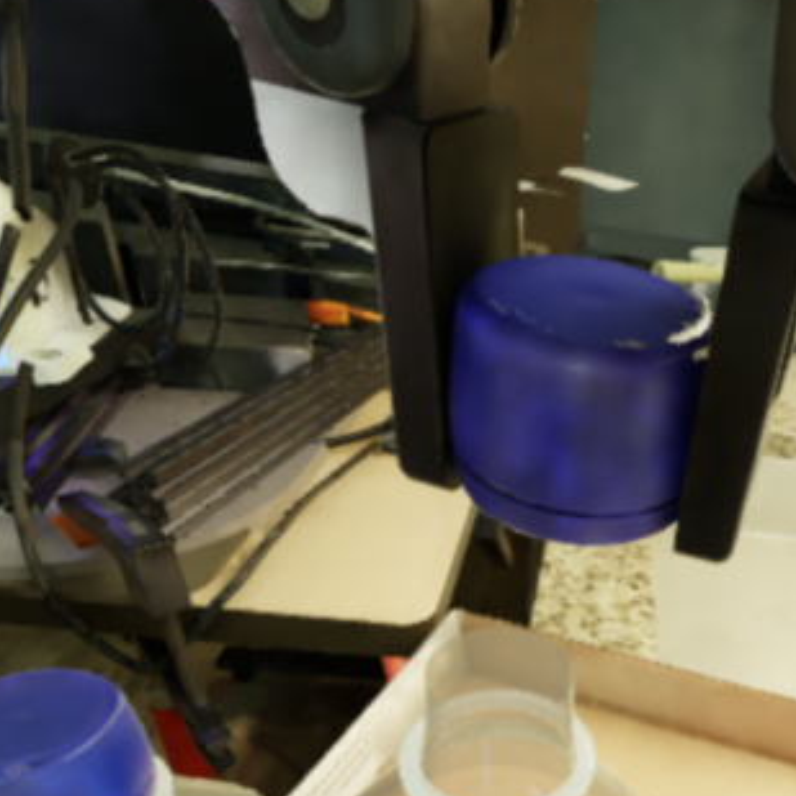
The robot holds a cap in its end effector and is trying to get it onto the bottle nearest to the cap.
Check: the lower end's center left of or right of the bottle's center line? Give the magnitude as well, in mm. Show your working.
Lower end at x=576, y=477, bottle at x=501, y=669
Gap along the axis ≈ 34.0 mm
Pushed straight on, it lands at x=558, y=683
Its miss has a component of 58.1 px right
Scale that way ≈ 6.48 px/mm
Offset = 58.1 / 6.48 = 9.0 mm
So: 9.0 mm right
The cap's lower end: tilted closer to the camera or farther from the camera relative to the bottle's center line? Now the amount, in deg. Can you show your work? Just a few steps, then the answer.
If it were straight, the cap would be seen about 67° from end-on
It's seen about 58° from end-on
Its tail end leans 67 - 58 = 9° closer to the camera, so its lower end points farther from the camera
So: 9 degrees farther
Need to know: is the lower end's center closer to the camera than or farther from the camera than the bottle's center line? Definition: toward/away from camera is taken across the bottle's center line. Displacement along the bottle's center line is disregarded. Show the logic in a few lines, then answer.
Lower end at x=576, y=477, bottle at x=501, y=669
Gap along the axis ≈ 34.0 mm
Pushed straight on, it lands at x=558, y=683
Its miss has a component of 10.9 px closer to the camera
Scale that way ≈ 4.05 px/mm
Offset = 10.9 / 4.05 = 2.7 mm
So: closer
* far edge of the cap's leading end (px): x=576, y=420
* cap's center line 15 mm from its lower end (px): x=588, y=360
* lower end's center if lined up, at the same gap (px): x=506, y=462
